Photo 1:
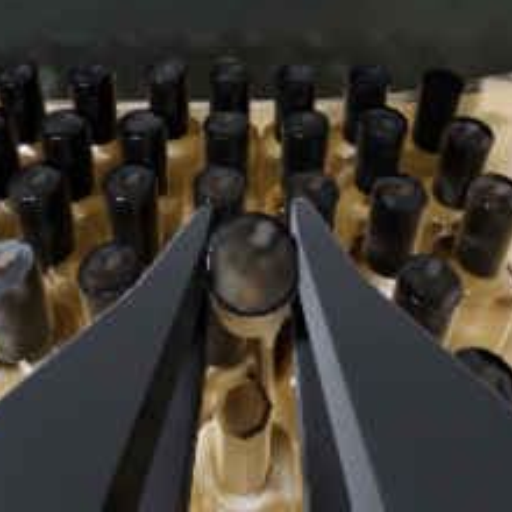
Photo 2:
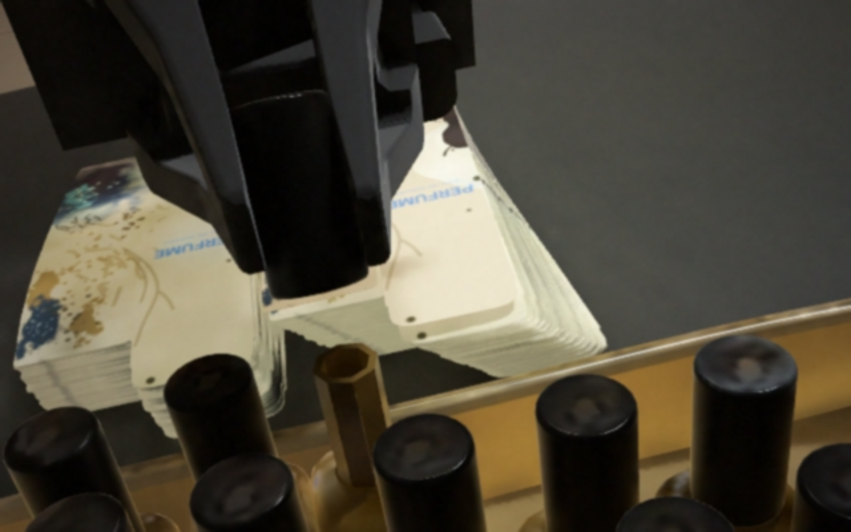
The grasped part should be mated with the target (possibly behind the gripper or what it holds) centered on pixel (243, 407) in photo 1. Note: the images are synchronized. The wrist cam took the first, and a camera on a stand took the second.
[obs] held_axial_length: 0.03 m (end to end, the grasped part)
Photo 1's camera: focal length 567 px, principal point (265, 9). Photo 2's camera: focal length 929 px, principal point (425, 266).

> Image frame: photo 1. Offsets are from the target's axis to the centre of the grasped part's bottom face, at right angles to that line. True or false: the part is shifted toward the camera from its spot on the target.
False
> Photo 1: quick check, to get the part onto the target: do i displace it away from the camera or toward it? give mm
toward the camera, 10 mm
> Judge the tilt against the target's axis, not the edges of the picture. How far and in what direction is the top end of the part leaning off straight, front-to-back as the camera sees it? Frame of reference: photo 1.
25° toward the camera
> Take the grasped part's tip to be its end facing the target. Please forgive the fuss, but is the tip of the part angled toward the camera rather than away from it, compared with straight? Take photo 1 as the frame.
No
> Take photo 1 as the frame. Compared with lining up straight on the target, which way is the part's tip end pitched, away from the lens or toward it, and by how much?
Away from the lens, 25°
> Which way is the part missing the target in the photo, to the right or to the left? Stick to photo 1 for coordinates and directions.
It's missing it to the right.
